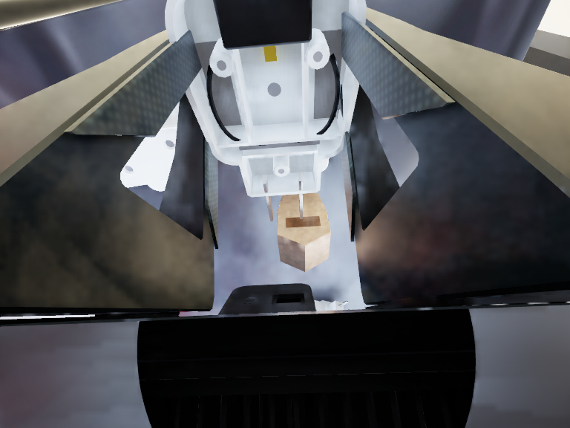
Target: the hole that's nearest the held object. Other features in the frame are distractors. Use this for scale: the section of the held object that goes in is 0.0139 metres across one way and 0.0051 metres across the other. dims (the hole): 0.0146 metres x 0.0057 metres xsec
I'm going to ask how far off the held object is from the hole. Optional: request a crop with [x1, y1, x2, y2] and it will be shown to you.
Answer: [200, 50, 390, 240]
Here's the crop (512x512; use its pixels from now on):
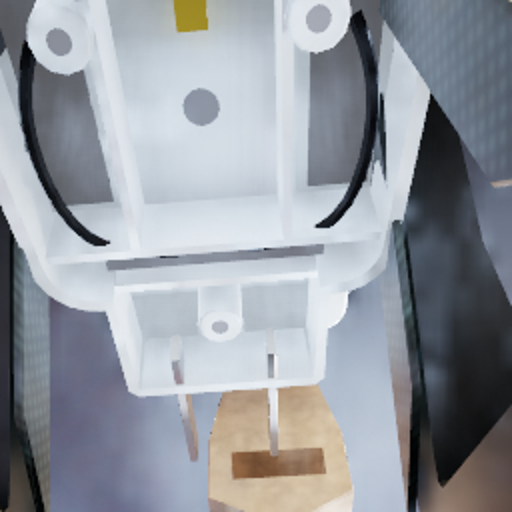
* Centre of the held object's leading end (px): [233, 447]
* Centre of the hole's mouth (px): [277, 463]
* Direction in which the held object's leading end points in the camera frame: [0.07, 0.61, 0.79]
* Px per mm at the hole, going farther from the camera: 4.7
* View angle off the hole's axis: 43°
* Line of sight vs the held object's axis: 38°
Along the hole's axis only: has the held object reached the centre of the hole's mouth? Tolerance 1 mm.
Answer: Yes
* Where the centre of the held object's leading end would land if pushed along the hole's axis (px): [234, 451]
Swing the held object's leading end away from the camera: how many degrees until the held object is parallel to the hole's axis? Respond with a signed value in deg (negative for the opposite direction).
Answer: -7
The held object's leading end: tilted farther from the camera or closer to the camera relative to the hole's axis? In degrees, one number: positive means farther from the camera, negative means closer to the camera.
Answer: 7
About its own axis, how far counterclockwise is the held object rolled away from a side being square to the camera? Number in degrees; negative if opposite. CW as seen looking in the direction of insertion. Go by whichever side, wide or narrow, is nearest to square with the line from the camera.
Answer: -3
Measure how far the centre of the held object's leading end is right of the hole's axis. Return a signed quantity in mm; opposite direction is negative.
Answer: -7
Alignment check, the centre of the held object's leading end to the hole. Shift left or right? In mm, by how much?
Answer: Right, 7 mm
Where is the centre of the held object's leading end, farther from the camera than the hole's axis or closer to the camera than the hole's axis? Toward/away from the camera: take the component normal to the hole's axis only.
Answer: Farther
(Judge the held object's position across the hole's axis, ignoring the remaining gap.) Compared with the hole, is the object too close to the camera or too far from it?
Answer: Too far
